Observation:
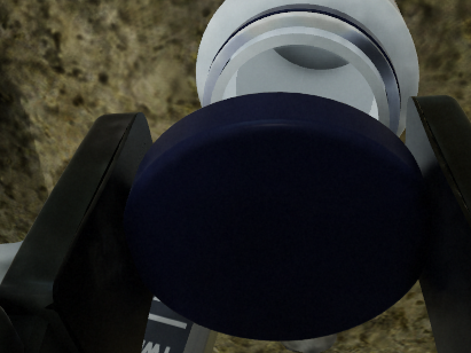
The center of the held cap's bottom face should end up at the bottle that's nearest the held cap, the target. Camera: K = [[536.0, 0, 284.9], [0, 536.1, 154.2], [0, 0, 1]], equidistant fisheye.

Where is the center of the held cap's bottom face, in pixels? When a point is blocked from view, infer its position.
[278, 220]
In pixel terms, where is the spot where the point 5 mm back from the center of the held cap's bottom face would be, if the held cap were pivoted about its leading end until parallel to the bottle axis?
[274, 243]
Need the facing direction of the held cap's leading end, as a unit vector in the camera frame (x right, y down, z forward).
[-0.01, -0.60, 0.80]
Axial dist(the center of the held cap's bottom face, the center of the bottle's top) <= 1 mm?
no
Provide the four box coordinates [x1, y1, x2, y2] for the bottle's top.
[209, 33, 389, 198]
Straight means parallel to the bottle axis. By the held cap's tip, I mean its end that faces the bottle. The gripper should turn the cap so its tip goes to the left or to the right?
So the tip goes to the right.
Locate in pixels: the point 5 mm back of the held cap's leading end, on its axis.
[278, 248]
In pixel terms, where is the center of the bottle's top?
[298, 121]
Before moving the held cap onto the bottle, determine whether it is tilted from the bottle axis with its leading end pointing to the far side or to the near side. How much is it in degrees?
8° to the near side
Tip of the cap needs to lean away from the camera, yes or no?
Yes
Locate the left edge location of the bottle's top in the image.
[209, 104]
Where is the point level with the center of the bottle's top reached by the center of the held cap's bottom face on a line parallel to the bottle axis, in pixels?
[298, 121]
